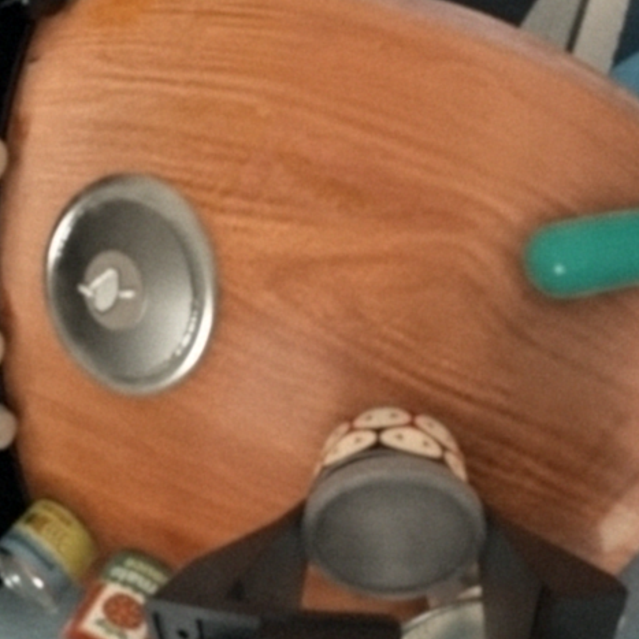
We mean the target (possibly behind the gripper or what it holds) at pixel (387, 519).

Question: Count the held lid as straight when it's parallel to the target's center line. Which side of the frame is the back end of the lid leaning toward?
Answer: Right
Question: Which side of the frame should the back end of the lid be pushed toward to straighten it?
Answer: Left
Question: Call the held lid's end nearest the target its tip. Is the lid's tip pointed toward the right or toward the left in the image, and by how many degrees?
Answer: Toward the left, 3°
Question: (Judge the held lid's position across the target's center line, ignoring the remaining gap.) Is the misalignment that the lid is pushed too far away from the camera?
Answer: Yes
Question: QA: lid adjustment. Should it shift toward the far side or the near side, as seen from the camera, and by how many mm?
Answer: Near side, 2.1 mm
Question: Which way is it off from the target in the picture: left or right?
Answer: Right
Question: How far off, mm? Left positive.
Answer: -2.4 mm
